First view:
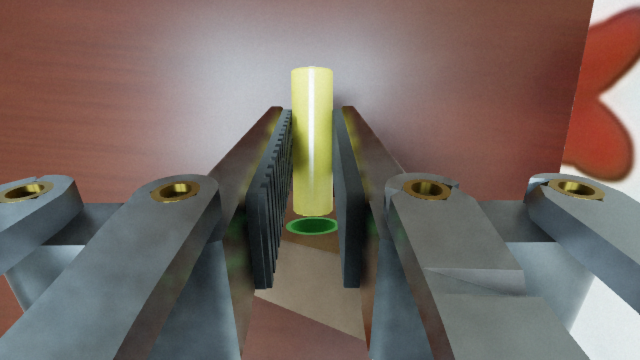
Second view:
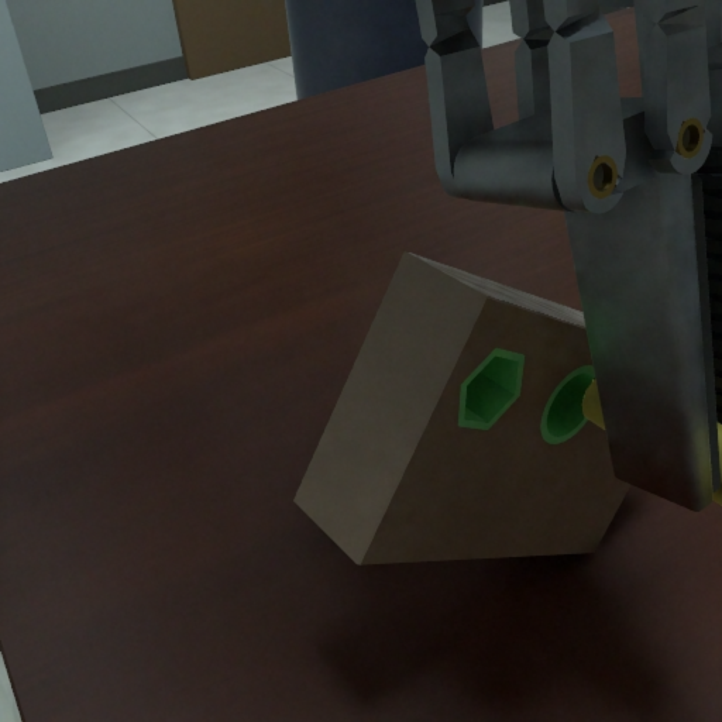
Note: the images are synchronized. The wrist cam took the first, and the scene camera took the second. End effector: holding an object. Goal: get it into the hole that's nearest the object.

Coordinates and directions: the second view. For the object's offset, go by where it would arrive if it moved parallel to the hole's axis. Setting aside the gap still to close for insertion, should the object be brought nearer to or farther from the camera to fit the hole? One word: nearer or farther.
farther
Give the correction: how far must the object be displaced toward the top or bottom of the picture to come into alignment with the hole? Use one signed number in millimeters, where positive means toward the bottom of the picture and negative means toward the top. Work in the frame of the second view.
+6.4 mm
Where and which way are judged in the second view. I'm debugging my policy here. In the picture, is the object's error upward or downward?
Upward
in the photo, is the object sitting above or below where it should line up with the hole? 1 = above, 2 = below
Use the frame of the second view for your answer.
1
